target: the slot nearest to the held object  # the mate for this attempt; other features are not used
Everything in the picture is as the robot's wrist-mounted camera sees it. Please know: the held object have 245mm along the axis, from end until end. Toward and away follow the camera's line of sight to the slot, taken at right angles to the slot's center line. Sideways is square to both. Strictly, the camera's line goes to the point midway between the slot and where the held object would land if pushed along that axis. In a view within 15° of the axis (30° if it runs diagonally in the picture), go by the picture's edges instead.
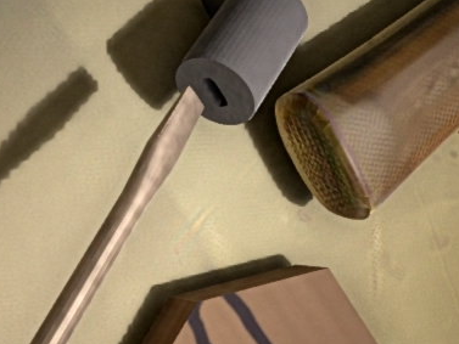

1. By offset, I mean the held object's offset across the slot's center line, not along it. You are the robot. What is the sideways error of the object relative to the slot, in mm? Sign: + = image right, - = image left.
-3 mm

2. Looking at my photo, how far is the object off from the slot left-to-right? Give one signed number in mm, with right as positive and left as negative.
-3 mm

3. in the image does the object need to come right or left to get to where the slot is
right

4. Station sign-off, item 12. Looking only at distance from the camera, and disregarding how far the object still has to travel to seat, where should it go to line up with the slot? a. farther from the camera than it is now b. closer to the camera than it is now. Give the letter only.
a

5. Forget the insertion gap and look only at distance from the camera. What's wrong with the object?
Too close to the camera.

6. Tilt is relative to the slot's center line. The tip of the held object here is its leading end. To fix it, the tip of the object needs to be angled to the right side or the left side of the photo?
It needs to be angled to the right side.
